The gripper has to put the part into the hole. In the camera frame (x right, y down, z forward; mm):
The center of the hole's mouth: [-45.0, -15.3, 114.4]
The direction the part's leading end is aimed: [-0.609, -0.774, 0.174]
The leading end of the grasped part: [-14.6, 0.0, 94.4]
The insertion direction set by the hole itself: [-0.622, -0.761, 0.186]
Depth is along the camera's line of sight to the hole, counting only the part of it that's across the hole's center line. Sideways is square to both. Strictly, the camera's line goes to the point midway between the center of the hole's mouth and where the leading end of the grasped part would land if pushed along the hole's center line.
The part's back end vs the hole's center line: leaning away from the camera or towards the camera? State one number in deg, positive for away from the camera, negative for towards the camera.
1

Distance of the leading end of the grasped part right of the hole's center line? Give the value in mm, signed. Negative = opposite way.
11

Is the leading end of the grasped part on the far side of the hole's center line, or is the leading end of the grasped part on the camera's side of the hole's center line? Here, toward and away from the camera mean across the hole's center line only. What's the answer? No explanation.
camera's side

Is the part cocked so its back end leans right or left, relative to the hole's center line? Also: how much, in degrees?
left, 1 degree
